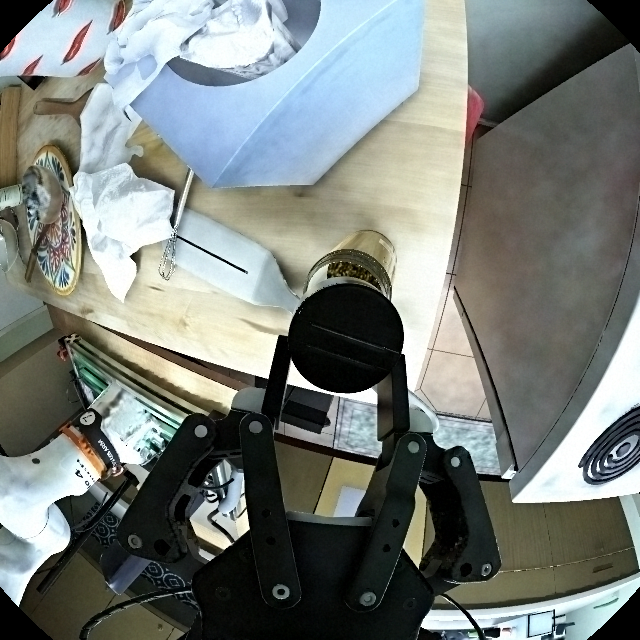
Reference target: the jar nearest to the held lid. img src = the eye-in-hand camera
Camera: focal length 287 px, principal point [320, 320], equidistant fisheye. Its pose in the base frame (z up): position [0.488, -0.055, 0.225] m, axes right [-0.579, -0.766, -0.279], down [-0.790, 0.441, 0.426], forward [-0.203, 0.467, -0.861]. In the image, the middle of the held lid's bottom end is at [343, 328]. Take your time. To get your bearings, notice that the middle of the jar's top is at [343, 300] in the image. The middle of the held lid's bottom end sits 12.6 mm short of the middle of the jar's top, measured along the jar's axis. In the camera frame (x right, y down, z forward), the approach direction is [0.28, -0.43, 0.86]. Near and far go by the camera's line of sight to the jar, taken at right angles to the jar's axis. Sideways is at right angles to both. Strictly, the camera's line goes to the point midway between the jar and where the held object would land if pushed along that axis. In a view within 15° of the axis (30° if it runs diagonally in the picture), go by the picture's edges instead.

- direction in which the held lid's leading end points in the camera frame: [-0.01, -0.27, 0.96]
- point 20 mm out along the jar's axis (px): [334, 317]
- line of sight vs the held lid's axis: 18 deg
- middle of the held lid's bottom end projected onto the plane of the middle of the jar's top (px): [348, 317]
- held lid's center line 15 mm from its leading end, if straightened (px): [335, 344]

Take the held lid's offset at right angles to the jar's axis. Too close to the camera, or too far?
Too far.

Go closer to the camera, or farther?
Closer.

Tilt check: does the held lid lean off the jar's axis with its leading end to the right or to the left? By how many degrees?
left, 11 deg

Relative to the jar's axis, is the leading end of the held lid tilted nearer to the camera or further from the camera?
further

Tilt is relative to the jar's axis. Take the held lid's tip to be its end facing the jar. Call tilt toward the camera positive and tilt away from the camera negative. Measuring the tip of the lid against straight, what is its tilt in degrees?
-16°

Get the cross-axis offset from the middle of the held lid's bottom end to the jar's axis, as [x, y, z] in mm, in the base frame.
[8.6, -3.1, 0.0]

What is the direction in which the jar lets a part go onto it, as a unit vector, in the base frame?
[0.00, 0.00, -1.00]

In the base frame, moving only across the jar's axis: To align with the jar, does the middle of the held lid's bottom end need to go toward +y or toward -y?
-y
